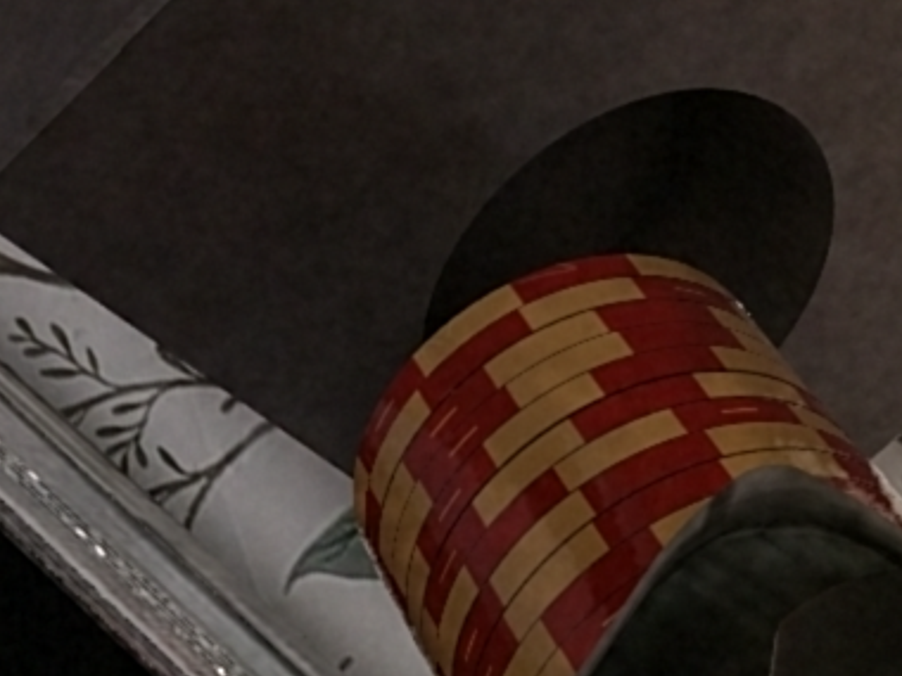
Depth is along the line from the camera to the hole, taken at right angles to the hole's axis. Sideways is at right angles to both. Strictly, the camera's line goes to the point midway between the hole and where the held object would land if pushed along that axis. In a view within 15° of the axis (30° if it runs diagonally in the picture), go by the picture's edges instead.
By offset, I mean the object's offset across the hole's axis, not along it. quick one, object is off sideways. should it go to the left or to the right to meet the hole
to the right
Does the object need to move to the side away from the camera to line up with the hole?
Yes
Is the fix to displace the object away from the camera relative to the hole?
Yes
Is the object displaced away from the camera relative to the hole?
No
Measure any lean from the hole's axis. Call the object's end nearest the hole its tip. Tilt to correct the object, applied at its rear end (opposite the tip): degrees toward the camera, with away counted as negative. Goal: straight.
-3.8°
